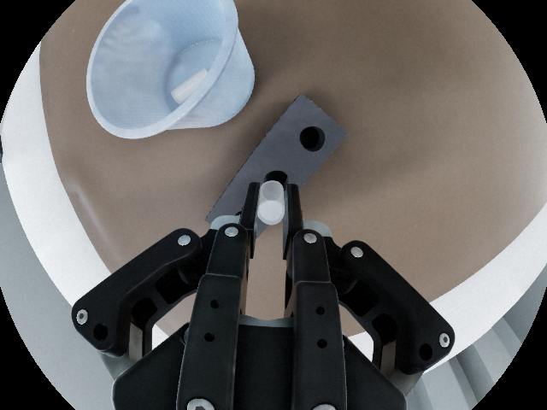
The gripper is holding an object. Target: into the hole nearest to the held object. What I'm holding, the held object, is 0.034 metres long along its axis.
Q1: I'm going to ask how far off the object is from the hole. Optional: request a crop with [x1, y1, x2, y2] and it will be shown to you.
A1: [220, 150, 320, 250]
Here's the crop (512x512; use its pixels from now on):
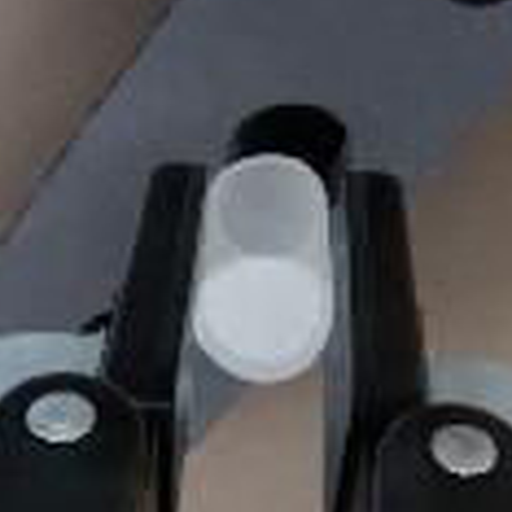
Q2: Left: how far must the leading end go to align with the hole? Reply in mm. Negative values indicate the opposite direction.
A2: -2.6
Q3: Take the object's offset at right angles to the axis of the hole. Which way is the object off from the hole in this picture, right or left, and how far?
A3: Left, 2.6 mm
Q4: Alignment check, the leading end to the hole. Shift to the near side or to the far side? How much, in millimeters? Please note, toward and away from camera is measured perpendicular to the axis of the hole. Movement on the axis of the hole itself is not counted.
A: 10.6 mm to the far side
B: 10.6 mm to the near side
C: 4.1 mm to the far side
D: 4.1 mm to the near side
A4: D
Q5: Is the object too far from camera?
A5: Yes
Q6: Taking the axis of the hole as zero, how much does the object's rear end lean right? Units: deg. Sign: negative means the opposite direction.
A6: 1
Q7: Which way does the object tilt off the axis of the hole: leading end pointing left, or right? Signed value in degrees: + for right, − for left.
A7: -1
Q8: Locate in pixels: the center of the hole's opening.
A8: [290, 163]
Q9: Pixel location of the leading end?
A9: [267, 210]
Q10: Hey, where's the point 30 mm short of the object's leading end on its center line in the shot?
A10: [262, 301]
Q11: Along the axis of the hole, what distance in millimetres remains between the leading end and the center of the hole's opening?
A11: 9.7 mm
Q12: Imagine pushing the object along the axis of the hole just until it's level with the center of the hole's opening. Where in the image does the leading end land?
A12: [269, 189]
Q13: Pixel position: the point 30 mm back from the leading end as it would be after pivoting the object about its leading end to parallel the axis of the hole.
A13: [256, 299]
